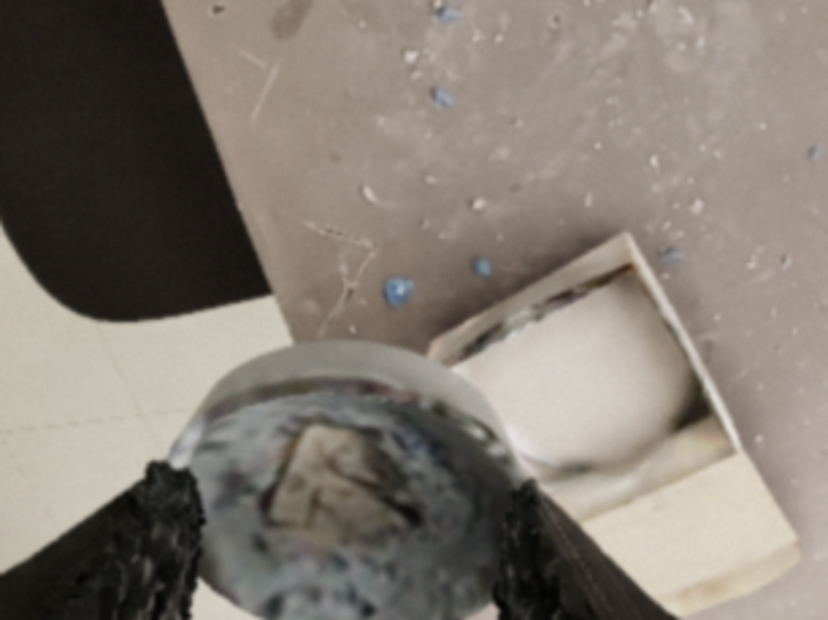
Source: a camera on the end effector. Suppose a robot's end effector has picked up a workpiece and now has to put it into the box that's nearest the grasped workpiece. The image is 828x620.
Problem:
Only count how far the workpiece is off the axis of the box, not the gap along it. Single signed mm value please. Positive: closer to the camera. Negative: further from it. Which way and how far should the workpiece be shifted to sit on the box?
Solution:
-16.2
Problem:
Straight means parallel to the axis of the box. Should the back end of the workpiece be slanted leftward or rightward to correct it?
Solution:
It should be slanted leftward.
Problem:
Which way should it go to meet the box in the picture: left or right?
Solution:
Right
